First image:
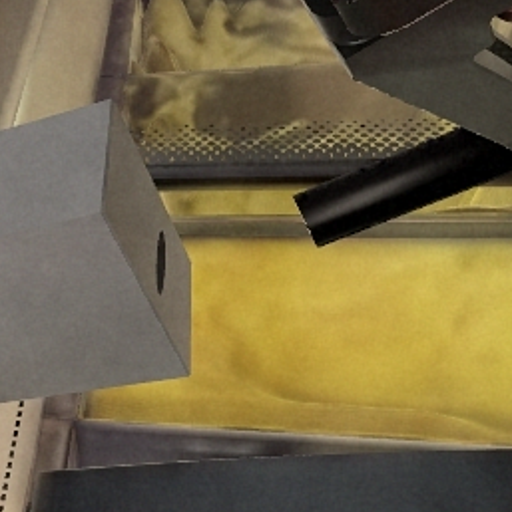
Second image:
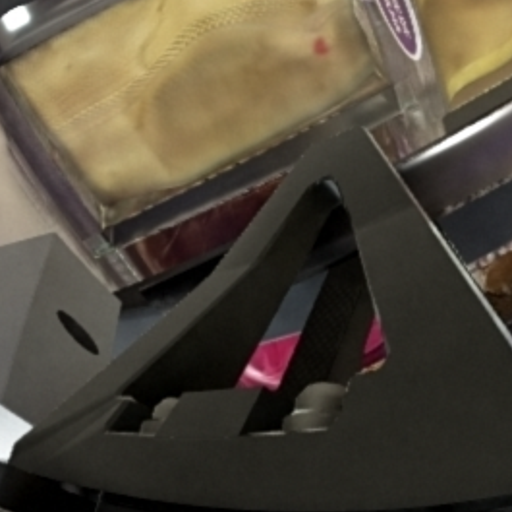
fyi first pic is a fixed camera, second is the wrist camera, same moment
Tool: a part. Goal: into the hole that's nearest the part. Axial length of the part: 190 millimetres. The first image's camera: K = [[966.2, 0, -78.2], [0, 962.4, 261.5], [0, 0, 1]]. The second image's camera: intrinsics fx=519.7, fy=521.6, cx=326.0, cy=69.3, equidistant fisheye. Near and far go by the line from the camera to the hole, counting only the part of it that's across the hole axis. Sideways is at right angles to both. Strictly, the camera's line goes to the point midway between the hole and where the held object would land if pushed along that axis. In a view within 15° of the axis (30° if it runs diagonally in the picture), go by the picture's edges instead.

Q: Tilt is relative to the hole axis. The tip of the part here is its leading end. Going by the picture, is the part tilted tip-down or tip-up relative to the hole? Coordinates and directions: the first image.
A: tip-down
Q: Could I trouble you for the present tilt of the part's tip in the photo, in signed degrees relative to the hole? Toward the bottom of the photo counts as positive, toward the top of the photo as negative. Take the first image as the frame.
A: +11°
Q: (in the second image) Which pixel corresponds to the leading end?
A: (163, 308)
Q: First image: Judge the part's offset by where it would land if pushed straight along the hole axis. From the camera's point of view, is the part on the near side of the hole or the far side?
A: The far side.
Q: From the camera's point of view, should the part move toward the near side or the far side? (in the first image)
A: Toward the near side.
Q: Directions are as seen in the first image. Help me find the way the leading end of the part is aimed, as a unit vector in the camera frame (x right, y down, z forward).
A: [-0.87, 0.38, 0.32]
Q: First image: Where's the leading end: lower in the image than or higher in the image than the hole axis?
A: higher
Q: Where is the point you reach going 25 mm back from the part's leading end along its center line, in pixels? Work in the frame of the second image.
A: (246, 274)
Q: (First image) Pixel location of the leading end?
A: (304, 221)
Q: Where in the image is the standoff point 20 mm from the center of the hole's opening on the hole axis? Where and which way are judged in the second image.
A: (140, 323)
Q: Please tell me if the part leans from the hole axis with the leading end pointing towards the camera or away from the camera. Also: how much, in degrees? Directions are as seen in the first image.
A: 8° towards
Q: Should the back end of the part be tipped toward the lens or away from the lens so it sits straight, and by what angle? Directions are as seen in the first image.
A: Toward the lens, 8°
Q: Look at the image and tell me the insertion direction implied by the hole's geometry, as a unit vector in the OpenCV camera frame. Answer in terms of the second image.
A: [-0.94, 0.33, 0.07]
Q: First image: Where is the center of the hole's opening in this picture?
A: (160, 262)
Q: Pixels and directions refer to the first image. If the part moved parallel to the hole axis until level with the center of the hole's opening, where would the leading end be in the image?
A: (161, 250)
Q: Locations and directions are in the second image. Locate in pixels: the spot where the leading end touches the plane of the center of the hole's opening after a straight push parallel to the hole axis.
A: (70, 325)
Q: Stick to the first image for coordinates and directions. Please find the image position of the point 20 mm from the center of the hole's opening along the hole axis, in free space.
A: (258, 242)
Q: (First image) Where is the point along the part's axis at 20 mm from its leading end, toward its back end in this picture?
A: (407, 180)
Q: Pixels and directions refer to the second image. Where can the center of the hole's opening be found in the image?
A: (78, 333)
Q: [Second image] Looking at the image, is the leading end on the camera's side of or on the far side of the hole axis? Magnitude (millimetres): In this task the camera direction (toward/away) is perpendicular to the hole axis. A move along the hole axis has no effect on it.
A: 2.6 mm to the camera's side
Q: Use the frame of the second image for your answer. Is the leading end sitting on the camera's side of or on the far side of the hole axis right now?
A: camera's side
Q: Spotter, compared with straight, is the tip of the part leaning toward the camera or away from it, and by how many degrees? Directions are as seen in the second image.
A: Away from the camera, 12°
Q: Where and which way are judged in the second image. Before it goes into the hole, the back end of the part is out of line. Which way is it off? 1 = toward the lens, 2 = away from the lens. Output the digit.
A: 1
